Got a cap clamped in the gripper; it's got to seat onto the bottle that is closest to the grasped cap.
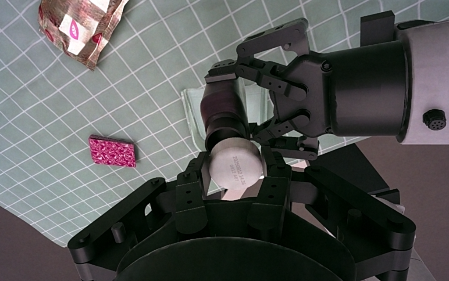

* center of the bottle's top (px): (225,144)
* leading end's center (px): (235,158)
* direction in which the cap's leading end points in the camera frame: [0.02, -0.54, 0.84]
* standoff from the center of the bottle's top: 10.8 mm
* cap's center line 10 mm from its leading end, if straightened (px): (235,166)
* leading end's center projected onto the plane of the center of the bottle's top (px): (235,150)

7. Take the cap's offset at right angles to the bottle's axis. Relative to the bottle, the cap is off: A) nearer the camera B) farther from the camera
B

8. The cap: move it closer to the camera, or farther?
Closer
